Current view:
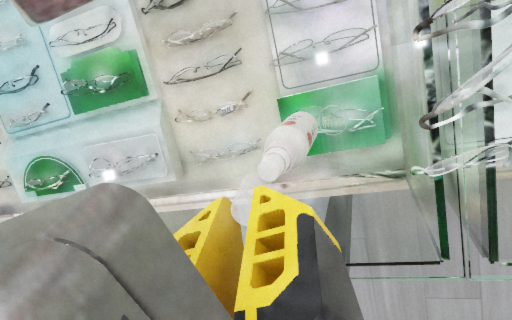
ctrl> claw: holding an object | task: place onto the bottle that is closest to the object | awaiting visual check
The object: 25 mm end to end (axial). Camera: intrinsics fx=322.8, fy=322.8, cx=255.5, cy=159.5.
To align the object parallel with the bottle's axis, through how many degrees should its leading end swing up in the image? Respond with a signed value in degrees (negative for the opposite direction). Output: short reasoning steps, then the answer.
Leading end at [256, 186]
20 mm back along its center line: [249, 207]
If it were straight, that would be at [244, 202]
The difference has a component of 4.9 px down in the image
At about 1.95 px/mm, that's 4.9 / 1.95 = 2.5 mm
Its tail end leans asin(2.5 / 20) = 7° that way, so its leading end points up in the image
=> -7
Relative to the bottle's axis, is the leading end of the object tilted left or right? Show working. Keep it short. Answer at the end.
Leading end at [256, 186]
20 mm back along its center line: [249, 207]
If it were straight, that would be at [244, 202]
The difference has a component of 4.5 px right
At about 2.06 px/mm, that's 4.5 / 2.06 = 2.2 mm
Its tail end leans asin(2.2 / 20) = 6° that way, so its leading end points left
=> Left
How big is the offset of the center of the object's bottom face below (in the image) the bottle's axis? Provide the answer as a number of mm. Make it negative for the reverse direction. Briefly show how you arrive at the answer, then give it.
Leading end at [256, 186], bottle at [268, 171]
Gap along the axis ≈ 8.0 mm
Pushed straight on, it lands at [260, 180]
Its miss has a component of 10.2 px down in the image
Scale that way ≈ 1.73 px/mm
Offset = 10.2 / 1.73 = 5.9 mm
=> 5.9
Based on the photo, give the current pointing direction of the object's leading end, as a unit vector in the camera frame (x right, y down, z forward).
[0.18, -0.42, 0.89]
